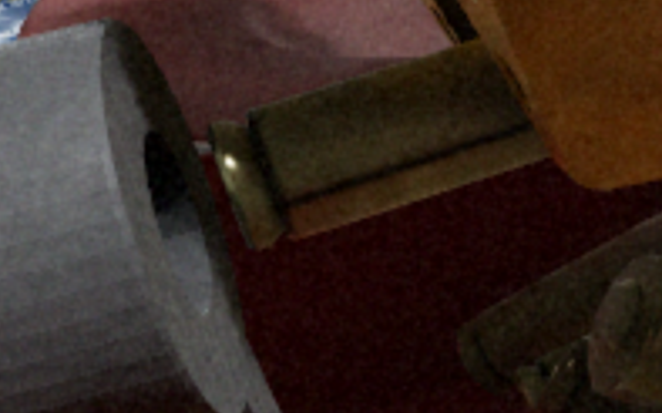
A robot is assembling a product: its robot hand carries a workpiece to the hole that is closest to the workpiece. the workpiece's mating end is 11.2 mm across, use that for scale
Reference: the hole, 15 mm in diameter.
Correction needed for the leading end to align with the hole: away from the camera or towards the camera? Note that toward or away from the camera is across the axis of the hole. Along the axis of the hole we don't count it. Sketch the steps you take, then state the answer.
Leading end at (226, 189), hole at (178, 221)
Gap along the axis ≈ 3.4 mm
Pushed straight in, it lands at (184, 201)
Its miss has a component of 10.9 px away from the camera
Scale that way ≈ 2.63 px/mm
Offset = 10.9 / 2.63 = 4.1 mm
Final answer: towards
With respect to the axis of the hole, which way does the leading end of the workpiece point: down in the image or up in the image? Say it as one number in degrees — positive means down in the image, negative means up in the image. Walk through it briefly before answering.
Leading end at (226, 189)
20 mm back along its center line: (464, 113)
If it were straight, that would be at (470, 126)
The difference has a component of 14.0 px up in the image
At about 12.12 px/mm, that's 14.0 / 12.12 = 1.2 mm
Its tail end leans asin(1.2 / 20) = 3° that way, so its leading end points down in the image
Final answer: 3
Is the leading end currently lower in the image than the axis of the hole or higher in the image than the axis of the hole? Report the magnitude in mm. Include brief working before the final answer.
Leading end at (226, 189), hole at (178, 221)
Gap along the axis ≈ 3.4 mm
Pushed straight in, it lands at (184, 201)
Its miss has a component of 18.2 px up in the image
Scale that way ≈ 12.6 px/mm
Offset = 18.2 / 12.6 = 1.4 mm
Final answer: 1.4 mm higher
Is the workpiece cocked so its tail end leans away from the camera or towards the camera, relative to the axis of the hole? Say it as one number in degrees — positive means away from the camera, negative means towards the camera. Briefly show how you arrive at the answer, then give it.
If it were straight, the workpiece would be seen about 80° from end-on
It's seen about 91° from end-on
Its tail end leans 91 - 80 = 11° away from the camera, so its leading end points towards the camera
Final answer: 11
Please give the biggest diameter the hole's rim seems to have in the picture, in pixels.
191
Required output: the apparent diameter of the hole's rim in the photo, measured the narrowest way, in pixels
41
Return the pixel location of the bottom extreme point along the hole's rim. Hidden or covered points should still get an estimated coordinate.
(206, 313)
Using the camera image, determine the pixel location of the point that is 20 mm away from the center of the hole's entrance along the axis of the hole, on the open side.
(429, 155)
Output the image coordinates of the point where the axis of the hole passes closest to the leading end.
(222, 209)
